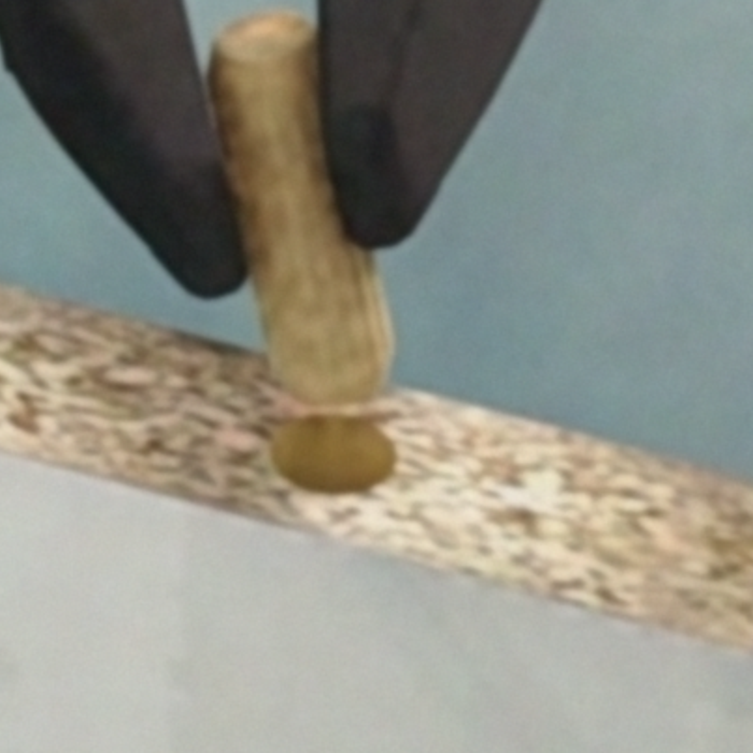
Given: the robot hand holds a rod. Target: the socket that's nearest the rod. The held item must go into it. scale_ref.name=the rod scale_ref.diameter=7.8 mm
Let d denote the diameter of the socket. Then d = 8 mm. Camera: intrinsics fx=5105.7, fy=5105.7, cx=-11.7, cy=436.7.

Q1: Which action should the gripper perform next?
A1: Tilt the rod's tail end 15 degrees right and 9 degrees towards the camera, pivoting on its lower end. Move the rod 1.8 mm towards the camera. Then guide it straight in.
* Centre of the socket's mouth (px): [333, 455]
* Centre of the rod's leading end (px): [338, 384]
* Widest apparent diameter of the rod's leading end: 116 px
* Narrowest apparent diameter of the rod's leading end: 58 px
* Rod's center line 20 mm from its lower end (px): [276, 103]
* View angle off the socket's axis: 49 degrees
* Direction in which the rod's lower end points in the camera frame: [0.22, 0.84, 0.50]
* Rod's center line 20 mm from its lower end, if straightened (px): [362, 129]
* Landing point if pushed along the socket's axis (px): [333, 436]
